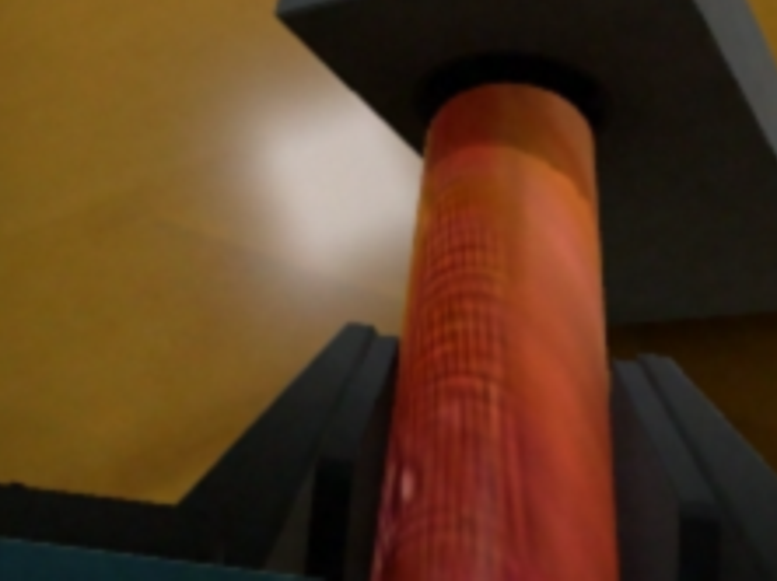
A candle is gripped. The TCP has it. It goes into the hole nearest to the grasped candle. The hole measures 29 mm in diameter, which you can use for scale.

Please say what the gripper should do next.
Swing the candle's back end 12.6° to the far side, pivoting on its leading end. Move the candle 0.43 cm to the near side. Then guide it straight in.
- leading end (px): (509, 141)
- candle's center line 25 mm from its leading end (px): (506, 283)
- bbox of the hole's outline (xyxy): [419, 55, 605, 153]
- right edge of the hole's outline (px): (605, 113)
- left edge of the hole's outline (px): (419, 102)
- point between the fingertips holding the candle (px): (498, 447)
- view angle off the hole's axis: 58.9°
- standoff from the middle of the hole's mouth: 0.34 cm
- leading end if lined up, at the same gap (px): (510, 127)
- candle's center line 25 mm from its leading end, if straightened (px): (503, 302)
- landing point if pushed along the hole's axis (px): (510, 122)
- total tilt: 12.7°
